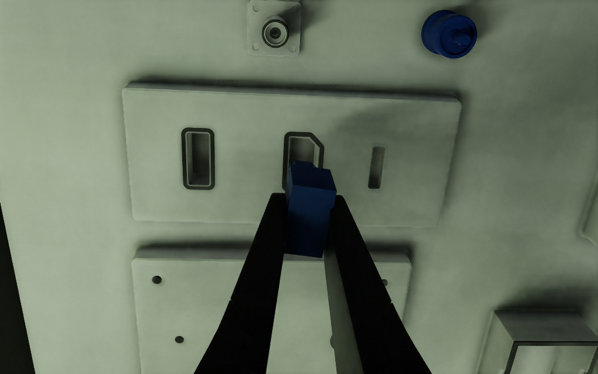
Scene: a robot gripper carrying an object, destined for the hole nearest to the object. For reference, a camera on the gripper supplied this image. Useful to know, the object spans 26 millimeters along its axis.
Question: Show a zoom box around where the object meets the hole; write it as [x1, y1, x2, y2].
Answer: [240, 120, 380, 260]
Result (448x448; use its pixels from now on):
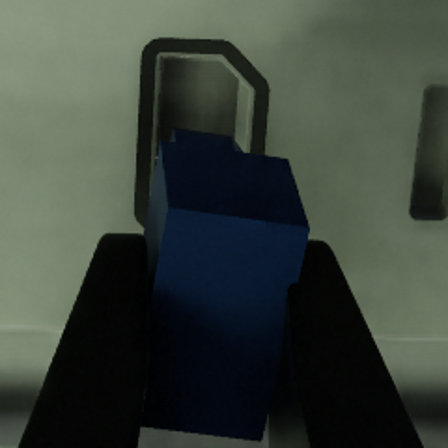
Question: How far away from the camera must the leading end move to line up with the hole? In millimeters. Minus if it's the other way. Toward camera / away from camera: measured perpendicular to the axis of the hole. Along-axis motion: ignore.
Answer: 0
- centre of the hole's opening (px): (201, 137)
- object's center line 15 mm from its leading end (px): (207, 273)
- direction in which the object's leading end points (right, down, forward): [-0.06, -0.40, 0.92]
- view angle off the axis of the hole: 21°
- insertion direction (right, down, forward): [-0.06, -0.40, 0.91]
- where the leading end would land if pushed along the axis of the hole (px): (186, 141)
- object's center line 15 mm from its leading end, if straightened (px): (208, 274)
